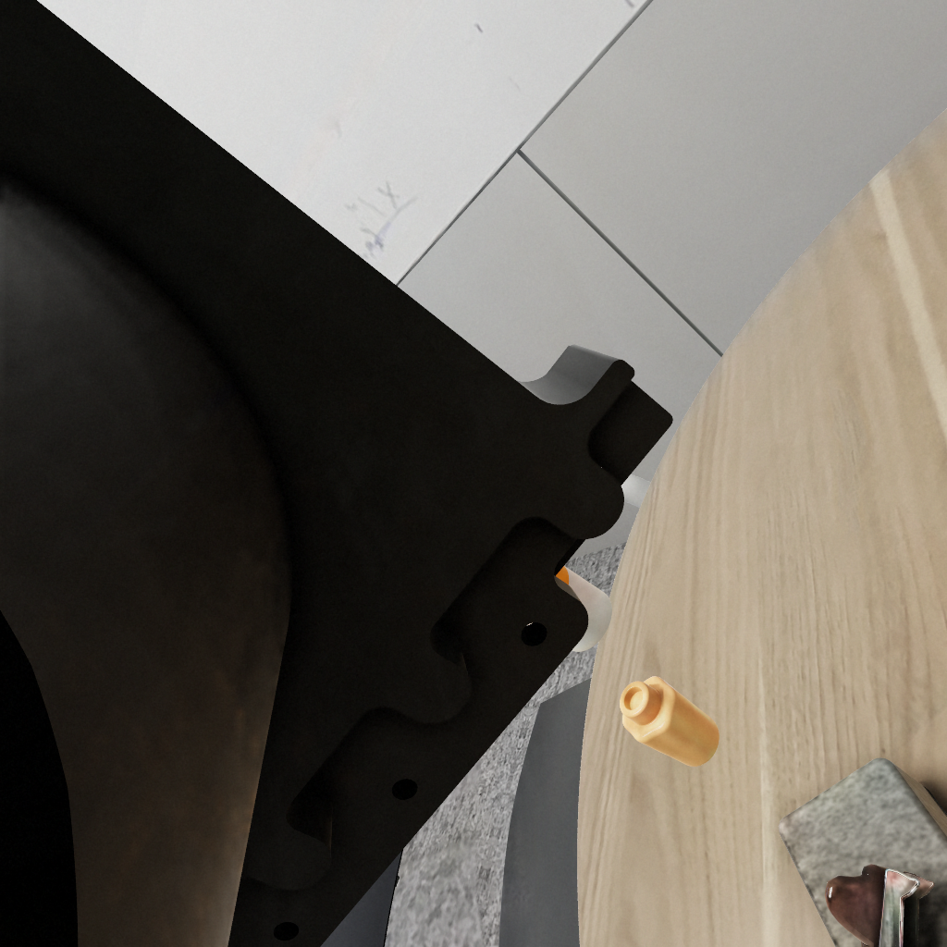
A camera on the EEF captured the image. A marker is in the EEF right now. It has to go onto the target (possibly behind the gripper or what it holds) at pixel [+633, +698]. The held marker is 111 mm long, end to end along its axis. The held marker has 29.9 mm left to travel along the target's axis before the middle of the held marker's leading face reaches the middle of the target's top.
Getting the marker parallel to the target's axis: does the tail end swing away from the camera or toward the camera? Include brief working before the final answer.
Leading end at x=587, y=621
10 mm back along its center line: x=561, y=604
If it were straight, that would be at x=560, y=602
The difference has a component of 1.2 px toward the camera
At about 2.12 px/mm, that's 1.2 / 2.12 = 0.6 mm
Its tail end leans asin(0.6 / 10) = 3° that way, so its leading end points away from the camera
Final answer: Away
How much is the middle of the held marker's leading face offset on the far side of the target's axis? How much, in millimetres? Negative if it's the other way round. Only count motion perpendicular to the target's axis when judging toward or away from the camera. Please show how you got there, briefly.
Leading end at x=587, y=621, target at x=633, y=698
Gap along the axis ≈ 29.9 mm
Pushed straight on, it lands at x=661, y=672
Its miss has a component of 10.5 px toward the camera
Scale that way ≈ 2.54 px/mm
Offset = 10.5 / 2.54 = 4.1 mm
Final answer: -4.1
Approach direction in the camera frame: [0.76, 0.56, 0.34]
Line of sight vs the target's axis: 48°
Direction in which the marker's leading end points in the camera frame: [0.75, 0.52, 0.40]
